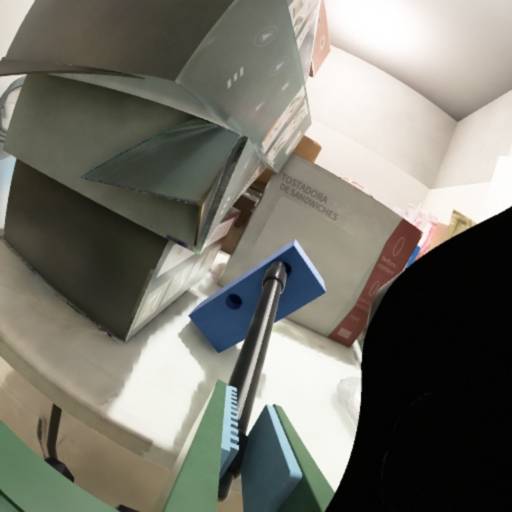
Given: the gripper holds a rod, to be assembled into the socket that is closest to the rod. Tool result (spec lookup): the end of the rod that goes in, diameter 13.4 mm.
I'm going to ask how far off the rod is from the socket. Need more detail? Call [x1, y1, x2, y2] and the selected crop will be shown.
[220, 230, 320, 330]
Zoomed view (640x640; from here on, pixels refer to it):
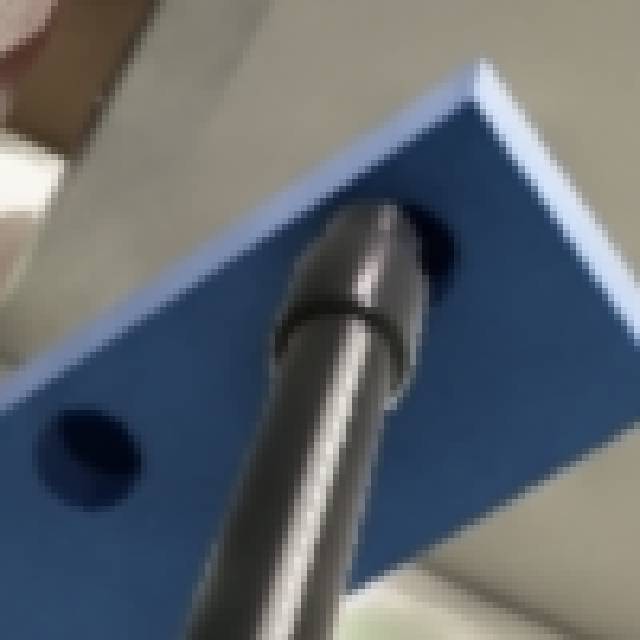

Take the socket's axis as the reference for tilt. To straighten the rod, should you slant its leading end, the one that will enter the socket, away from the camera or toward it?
away

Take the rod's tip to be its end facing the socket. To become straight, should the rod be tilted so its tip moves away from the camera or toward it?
It should be tilted so its tip moves away from the camera.

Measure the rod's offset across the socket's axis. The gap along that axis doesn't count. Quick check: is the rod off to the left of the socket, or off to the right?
It's off to the left.

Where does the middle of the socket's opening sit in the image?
[398, 259]

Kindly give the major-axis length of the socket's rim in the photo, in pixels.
118 px

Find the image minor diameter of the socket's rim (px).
113 px

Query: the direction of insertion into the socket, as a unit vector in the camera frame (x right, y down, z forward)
[0.18, -0.21, 0.96]

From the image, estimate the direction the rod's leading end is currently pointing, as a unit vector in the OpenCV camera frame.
[0.18, -0.34, 0.92]

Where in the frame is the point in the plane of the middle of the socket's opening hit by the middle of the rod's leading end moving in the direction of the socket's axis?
[373, 238]
